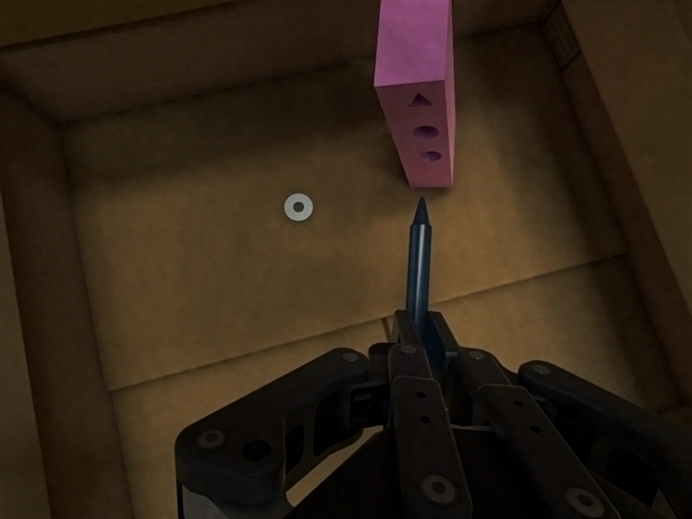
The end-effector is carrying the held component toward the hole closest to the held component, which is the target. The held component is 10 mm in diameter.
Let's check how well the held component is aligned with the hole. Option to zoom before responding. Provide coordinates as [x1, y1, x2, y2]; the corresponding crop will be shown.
[340, 120, 550, 330]
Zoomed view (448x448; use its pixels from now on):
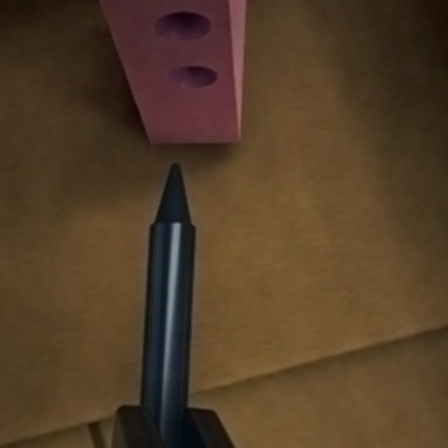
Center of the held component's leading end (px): (175,164)
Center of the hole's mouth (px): (182,26)
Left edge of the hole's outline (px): (153,26)
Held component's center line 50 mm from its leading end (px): (164,393)
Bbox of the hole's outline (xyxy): [153, 12, 212, 40]
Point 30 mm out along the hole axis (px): (175,157)
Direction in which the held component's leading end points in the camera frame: [0.08, -0.98, 0.17]
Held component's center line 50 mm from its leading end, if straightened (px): (162,393)
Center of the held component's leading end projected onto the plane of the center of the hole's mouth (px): (183,36)
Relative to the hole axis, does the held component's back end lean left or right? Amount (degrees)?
Right, 0.4°
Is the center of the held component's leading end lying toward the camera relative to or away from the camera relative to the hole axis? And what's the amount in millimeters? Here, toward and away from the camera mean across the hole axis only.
Away, 4 mm
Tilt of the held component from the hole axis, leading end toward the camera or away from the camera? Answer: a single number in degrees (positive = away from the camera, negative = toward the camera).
0.4
